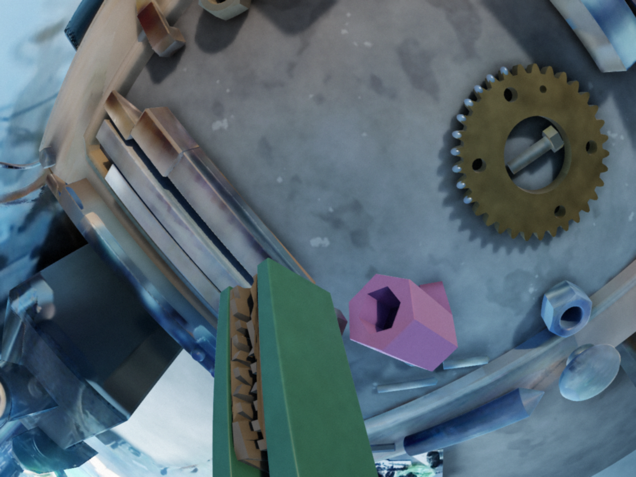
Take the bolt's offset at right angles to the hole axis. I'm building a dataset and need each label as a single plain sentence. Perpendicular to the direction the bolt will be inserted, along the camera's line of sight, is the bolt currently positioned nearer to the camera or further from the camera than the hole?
It is positioned further from the camera.
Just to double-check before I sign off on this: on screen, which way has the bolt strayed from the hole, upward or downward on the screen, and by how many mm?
Downward, 12 mm
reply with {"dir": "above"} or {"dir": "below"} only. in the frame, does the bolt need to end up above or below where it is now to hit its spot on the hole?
{"dir": "above"}
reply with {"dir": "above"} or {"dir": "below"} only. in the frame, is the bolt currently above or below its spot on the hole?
{"dir": "below"}
